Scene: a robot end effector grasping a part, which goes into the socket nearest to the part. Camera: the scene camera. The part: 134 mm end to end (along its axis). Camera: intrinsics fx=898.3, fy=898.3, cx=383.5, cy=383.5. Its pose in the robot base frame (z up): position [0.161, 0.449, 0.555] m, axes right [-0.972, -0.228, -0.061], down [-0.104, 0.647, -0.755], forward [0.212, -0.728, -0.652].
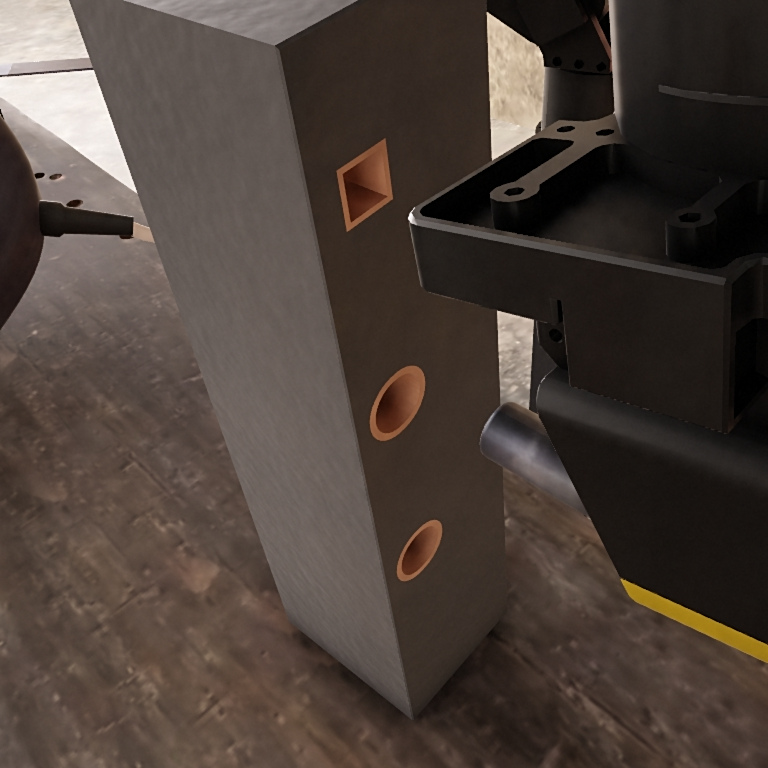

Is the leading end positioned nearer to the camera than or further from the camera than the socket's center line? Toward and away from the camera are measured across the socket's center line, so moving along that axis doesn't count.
further

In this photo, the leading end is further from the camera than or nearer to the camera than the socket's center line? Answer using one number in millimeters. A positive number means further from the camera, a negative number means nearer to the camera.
+1.8

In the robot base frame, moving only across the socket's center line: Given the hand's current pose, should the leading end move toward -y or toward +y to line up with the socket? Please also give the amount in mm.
+y, 5.1 mm

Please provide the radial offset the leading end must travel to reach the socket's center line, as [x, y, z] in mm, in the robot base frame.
[2.8, 5.1, -2.4]

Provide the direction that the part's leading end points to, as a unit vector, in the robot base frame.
[0.88, -0.48, 0.02]

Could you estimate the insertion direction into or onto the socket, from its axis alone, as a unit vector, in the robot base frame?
[0.87, -0.48, 0.00]

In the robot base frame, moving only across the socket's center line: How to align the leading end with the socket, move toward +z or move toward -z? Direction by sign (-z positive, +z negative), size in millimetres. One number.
+2.4

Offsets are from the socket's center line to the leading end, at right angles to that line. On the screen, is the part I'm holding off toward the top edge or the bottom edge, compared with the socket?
top

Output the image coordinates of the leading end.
(496, 427)

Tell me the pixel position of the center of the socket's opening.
(398, 403)

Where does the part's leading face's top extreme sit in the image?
(511, 400)

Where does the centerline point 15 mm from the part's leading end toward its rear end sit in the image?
(553, 458)

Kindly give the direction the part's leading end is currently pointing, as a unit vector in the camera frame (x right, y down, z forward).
[-0.75, -0.42, 0.52]

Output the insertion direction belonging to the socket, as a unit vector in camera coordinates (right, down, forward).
[-0.74, -0.40, 0.54]

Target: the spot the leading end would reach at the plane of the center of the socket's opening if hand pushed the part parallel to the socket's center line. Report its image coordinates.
(413, 383)

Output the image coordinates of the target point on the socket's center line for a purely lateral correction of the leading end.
(480, 449)
